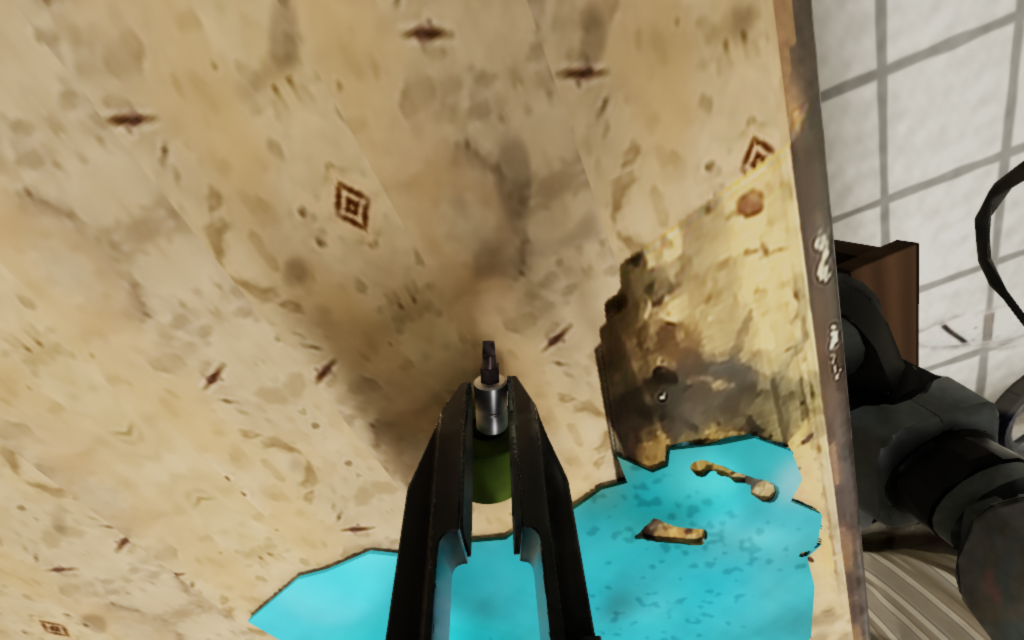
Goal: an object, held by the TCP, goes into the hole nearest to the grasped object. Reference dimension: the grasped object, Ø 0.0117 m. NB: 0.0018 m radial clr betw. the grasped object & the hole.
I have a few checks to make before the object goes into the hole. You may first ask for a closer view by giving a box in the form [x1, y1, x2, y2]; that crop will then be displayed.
[440, 320, 610, 490]
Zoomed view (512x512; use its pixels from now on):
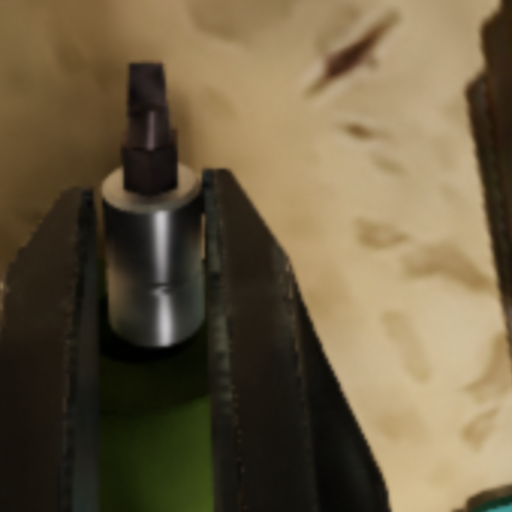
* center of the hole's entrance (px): [143, 322]
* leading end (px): [157, 318]
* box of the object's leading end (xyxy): [109, 289, 204, 350]
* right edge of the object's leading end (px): [204, 315]
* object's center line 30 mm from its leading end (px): [147, 102]
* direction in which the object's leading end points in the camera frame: [0.02, 0.93, 0.35]
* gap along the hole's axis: 3 mm
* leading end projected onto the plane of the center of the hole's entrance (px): [158, 337]
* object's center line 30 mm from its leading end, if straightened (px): [146, 104]
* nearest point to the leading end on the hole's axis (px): [142, 304]
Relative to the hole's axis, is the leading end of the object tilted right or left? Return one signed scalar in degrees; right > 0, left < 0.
0
